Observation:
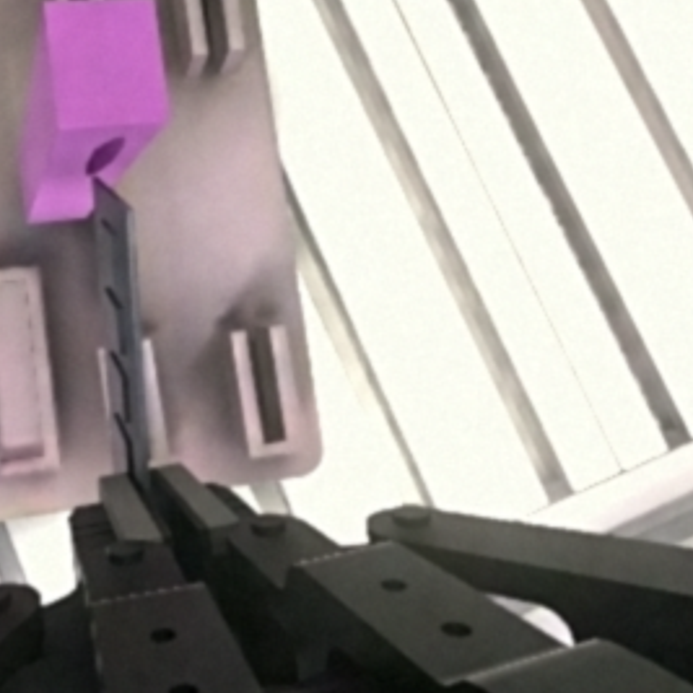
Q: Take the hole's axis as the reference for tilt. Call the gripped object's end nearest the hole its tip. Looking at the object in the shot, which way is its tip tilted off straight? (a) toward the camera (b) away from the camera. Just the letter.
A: a
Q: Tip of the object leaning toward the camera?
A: Yes
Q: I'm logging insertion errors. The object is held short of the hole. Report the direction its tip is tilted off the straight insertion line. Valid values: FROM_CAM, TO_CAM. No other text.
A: TO_CAM
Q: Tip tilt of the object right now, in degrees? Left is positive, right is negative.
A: -3°
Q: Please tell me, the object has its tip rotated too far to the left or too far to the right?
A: Too far to the right.
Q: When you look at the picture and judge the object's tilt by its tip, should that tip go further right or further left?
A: The tip should go further left.
